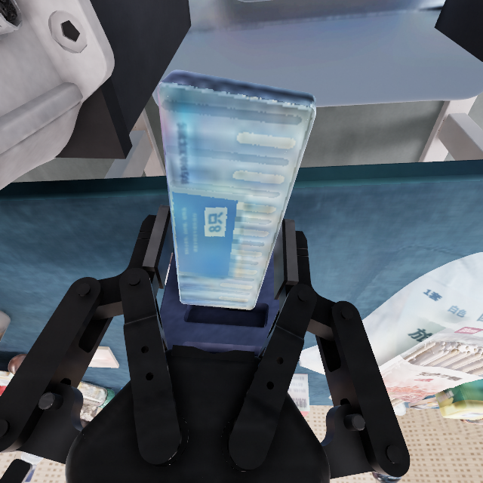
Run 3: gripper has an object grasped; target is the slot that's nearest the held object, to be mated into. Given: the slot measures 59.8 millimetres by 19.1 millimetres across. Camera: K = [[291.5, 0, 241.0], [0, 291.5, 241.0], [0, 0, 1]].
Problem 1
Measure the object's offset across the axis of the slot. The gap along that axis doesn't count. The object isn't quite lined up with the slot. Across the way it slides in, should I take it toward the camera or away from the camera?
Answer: toward

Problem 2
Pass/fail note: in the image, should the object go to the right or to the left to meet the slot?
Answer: To the right
